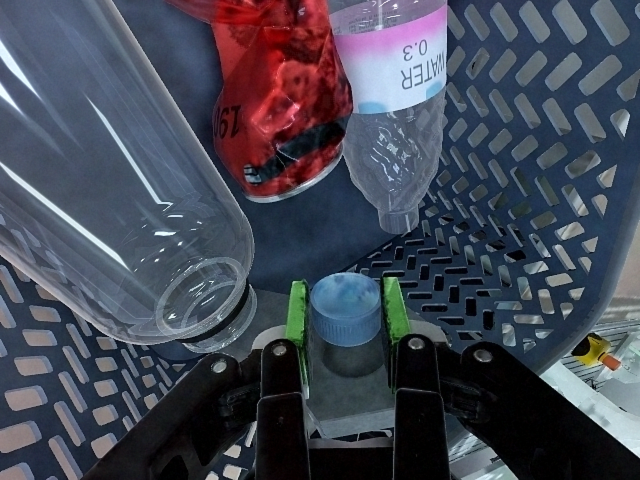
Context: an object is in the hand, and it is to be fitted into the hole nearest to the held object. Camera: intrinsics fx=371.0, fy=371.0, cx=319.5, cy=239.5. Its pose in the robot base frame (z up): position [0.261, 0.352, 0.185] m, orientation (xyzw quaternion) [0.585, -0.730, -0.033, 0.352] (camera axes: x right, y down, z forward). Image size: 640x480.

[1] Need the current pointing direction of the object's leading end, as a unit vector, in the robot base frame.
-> [-1.00, 0.01, 0.02]
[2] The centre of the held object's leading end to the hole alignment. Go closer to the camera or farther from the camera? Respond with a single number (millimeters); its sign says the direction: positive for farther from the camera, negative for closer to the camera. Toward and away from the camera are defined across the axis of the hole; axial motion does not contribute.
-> 2.4
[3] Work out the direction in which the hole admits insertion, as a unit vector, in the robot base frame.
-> [-0.98, -0.17, 0.00]
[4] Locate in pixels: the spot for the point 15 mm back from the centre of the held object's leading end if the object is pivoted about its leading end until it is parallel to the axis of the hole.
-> [341, 299]
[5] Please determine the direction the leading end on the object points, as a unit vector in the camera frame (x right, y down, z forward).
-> [0.07, 0.84, 0.54]
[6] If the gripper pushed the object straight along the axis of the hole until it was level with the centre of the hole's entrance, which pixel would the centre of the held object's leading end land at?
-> [354, 348]
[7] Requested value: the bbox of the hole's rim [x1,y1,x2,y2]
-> [318, 315, 391, 377]
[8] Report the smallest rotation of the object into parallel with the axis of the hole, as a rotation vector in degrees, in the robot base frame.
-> [0, -1, 11]
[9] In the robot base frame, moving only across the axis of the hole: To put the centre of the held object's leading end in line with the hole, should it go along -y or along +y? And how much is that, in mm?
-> -y, 1.1 mm
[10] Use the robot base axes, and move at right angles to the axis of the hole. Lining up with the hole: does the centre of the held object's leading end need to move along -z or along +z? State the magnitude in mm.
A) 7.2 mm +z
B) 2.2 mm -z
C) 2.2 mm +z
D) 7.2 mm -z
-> B
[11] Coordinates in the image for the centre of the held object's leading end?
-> [347, 322]
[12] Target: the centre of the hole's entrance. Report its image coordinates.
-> [354, 344]
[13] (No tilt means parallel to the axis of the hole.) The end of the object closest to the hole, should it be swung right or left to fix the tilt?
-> It should be swung right.
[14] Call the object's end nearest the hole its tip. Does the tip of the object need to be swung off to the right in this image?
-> Yes.
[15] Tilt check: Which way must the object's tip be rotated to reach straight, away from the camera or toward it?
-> The tip must be rotated 5° away from the camera.
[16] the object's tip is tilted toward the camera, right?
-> yes
